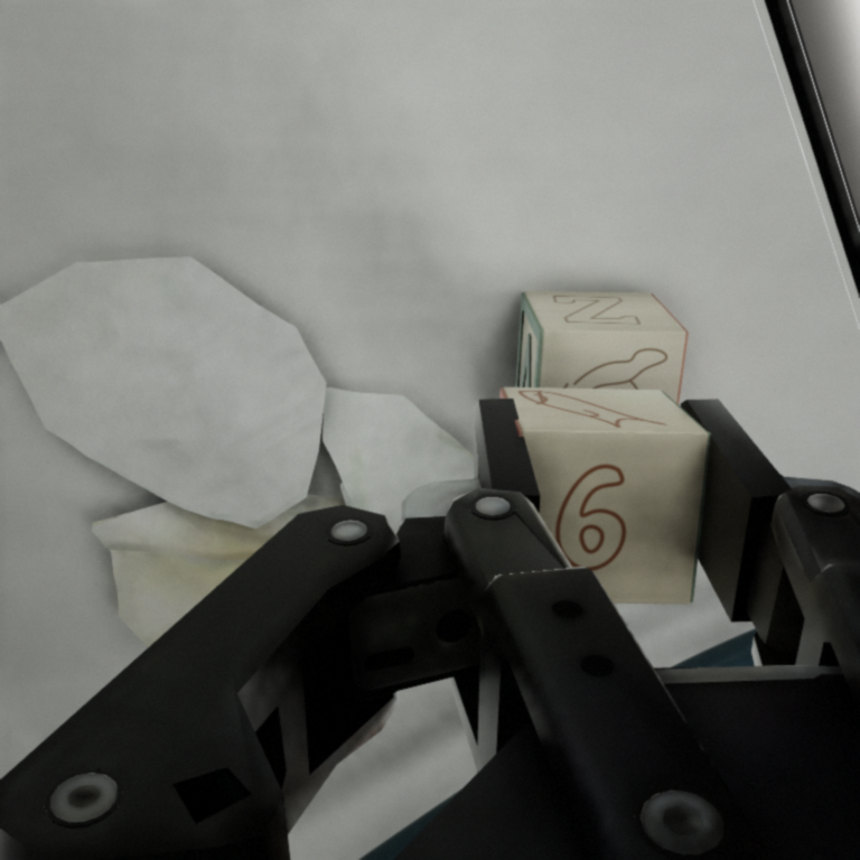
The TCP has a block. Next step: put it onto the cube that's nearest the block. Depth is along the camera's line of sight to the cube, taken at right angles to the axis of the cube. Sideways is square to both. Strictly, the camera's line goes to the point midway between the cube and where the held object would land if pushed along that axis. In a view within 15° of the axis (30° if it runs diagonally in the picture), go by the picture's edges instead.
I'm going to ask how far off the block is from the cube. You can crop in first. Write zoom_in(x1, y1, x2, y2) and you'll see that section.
zoom_in(300, 260, 730, 690)
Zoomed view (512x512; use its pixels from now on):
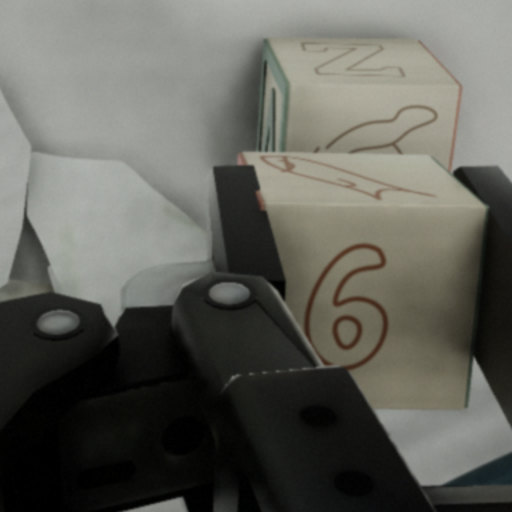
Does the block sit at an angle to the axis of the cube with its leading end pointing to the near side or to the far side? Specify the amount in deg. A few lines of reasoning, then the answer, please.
If it were straight, the block would be seen about 28° from end-on
It's seen about 21° from end-on
Its back end leans 28 - 21 = 7° to the near side, so its leading end points to the far side
So: far side, 7 degrees
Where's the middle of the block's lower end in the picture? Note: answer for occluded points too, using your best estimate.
(328, 242)
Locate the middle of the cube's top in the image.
(366, 165)
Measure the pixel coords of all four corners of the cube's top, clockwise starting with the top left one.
(286, 82), (464, 84), (442, 242), (273, 241)
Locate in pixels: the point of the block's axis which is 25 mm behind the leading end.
(360, 298)
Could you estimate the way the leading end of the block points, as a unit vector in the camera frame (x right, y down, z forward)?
[-0.03, -0.27, 0.96]
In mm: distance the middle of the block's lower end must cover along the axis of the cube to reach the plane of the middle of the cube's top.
21.6 mm
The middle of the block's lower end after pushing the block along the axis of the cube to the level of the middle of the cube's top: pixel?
(306, 189)
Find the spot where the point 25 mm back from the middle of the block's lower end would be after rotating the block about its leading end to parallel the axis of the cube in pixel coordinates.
(361, 320)
